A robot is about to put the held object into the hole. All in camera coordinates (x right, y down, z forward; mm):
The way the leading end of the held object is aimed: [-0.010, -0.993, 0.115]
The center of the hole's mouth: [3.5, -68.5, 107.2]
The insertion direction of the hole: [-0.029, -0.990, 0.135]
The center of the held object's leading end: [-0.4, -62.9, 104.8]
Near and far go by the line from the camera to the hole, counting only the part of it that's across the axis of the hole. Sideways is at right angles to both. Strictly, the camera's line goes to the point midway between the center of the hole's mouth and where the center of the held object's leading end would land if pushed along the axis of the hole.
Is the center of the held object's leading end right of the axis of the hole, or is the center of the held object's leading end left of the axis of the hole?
left
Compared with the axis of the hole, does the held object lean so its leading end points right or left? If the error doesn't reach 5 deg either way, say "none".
none
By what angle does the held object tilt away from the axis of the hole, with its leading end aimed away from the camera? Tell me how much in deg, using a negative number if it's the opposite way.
-1
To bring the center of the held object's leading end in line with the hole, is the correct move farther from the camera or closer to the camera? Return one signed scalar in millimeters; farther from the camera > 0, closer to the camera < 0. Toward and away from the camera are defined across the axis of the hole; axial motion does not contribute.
1.8
